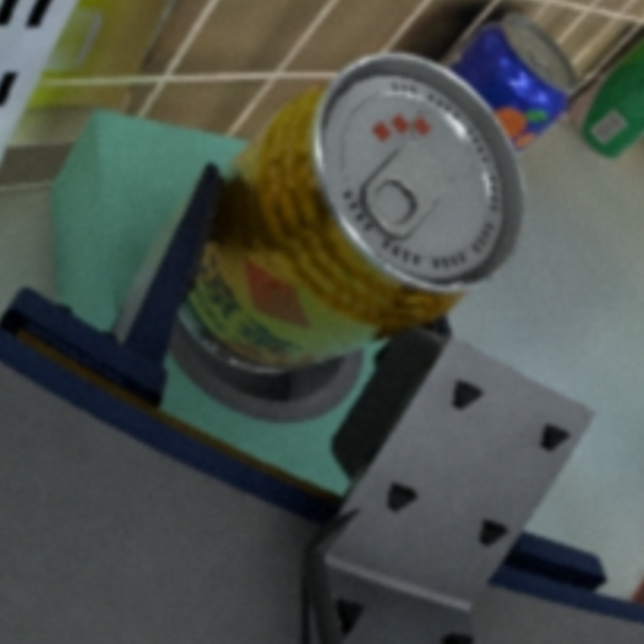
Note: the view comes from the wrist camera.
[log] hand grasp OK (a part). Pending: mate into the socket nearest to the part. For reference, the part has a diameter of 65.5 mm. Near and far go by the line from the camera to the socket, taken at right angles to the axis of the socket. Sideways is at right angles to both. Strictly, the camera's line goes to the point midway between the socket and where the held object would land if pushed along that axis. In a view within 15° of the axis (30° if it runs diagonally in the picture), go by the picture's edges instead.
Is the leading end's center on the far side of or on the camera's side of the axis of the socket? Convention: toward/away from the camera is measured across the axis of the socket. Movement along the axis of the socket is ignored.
Camera's side
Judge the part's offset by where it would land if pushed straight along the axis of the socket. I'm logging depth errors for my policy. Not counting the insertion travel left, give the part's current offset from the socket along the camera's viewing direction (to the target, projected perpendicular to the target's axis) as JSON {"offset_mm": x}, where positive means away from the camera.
{"offset_mm": -5}
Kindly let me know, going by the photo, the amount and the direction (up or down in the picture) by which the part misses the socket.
Up, 8 mm
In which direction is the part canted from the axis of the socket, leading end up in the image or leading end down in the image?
Up
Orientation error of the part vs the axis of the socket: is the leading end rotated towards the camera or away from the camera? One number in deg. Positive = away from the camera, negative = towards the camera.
+14.3
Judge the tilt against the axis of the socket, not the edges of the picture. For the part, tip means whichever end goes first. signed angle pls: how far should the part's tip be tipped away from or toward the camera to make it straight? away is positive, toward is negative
-14.3°
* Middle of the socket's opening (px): (262, 306)
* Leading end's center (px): (262, 274)
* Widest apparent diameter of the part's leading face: 202 px
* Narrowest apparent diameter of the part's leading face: 173 px
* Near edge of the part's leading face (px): (191, 334)
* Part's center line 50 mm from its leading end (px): (340, 224)
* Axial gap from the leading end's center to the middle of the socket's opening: 17 mm
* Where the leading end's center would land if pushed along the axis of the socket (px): (238, 297)
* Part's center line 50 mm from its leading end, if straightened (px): (351, 188)
